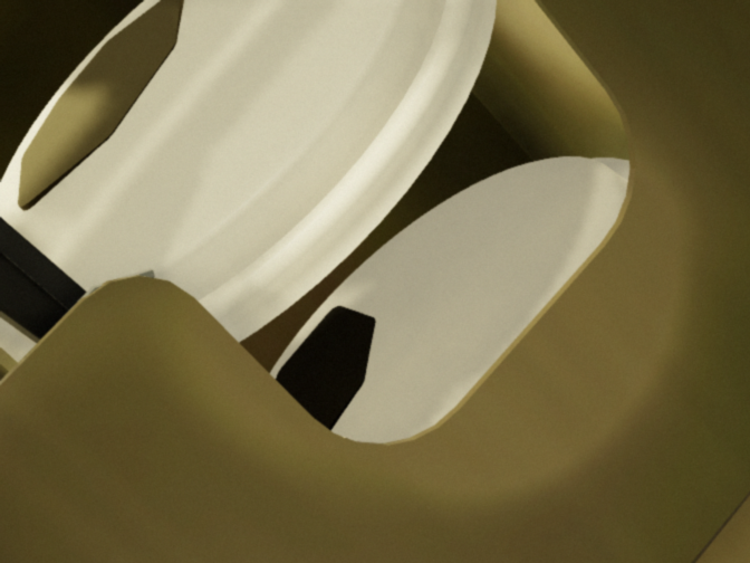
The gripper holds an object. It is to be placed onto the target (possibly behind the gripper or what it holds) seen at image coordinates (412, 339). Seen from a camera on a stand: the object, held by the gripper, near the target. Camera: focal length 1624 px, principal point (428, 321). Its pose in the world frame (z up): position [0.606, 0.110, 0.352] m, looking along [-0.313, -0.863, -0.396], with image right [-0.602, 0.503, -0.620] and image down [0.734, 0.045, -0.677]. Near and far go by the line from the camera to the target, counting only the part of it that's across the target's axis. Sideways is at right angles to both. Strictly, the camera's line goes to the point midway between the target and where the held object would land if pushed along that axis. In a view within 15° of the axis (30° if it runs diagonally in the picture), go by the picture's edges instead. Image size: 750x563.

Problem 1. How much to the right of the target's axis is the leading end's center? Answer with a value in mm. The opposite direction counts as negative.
0.3
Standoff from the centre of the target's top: 41.6 mm
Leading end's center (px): (236, 145)
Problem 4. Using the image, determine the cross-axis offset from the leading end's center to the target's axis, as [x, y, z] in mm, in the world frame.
[0.3, -0.3, 0.0]
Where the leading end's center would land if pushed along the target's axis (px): (414, 338)
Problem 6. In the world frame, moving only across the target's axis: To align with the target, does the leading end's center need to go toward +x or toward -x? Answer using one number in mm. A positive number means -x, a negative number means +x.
-0.3
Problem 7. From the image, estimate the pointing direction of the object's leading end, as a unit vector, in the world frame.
[-0.08, -0.17, -0.98]
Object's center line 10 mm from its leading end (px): (191, 99)
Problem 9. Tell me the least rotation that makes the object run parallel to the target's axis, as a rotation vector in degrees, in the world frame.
[10, -5, 0]
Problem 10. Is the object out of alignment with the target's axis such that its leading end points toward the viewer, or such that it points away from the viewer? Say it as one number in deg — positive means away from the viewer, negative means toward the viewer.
11
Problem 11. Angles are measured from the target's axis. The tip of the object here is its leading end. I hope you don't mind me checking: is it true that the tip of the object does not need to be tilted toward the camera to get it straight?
No
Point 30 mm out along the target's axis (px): (286, 203)
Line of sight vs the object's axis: 65°
